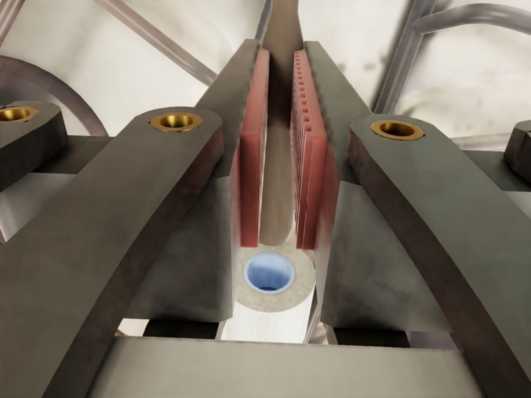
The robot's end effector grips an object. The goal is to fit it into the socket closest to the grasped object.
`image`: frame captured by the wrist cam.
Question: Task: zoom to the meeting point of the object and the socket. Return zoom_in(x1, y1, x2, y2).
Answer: zoom_in(120, 80, 420, 380)
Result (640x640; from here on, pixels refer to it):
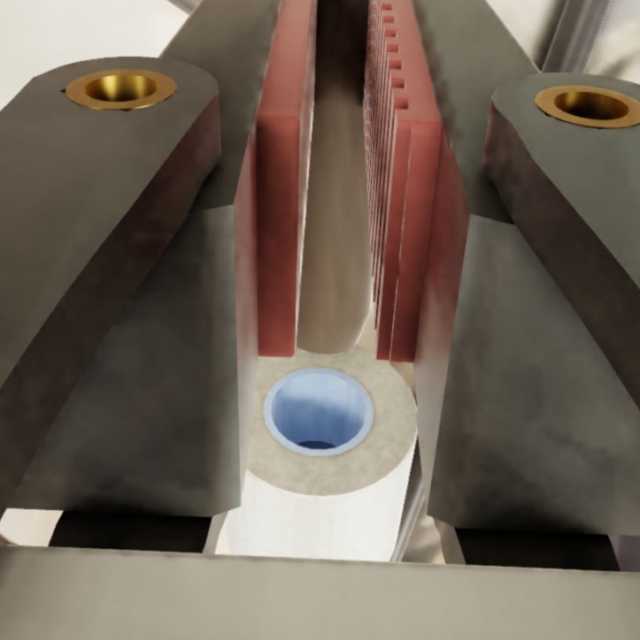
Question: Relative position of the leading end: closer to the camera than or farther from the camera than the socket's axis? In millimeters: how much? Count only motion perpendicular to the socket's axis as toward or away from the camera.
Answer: 2.0 mm farther
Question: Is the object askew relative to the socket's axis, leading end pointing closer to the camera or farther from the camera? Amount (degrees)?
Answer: 15° closer
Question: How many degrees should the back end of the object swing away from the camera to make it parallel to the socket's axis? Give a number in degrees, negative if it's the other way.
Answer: -15
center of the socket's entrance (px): [318, 409]
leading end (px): [323, 339]
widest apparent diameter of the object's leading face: 74 px
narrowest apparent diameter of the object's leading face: 39 px
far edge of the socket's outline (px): [320, 373]
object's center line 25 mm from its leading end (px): [331, 200]
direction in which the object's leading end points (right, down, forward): [-0.04, 0.90, 0.44]
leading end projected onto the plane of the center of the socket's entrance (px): [319, 401]
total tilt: 15°
